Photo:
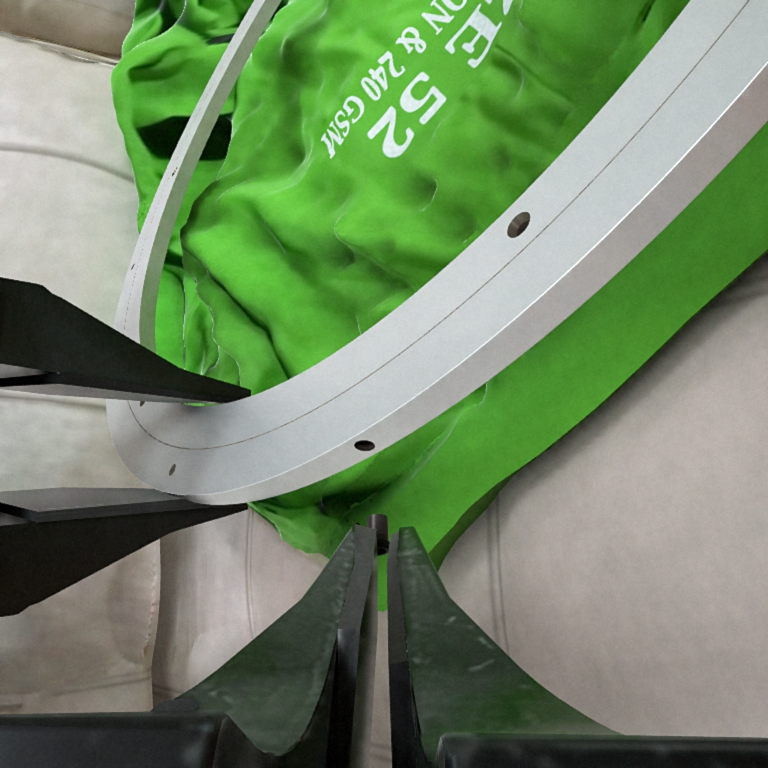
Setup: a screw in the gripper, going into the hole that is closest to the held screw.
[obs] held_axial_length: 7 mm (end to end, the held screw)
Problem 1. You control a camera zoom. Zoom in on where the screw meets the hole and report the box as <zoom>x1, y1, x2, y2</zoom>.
<zoom>300, 390, 490, 580</zoom>
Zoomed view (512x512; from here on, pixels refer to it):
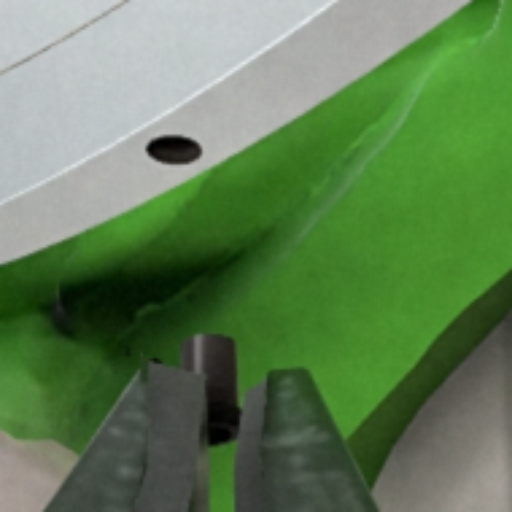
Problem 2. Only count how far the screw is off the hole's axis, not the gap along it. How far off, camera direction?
1.4 mm too far from the camera.
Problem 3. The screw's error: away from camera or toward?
Away from the camera.
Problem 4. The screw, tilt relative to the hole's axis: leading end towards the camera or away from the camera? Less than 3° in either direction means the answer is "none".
none
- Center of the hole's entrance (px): (174, 150)
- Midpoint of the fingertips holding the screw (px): (215, 356)
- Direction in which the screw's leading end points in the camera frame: [-0.04, -0.81, 0.59]
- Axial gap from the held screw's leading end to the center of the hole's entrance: 16.0 mm
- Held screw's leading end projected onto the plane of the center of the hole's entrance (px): (217, 162)
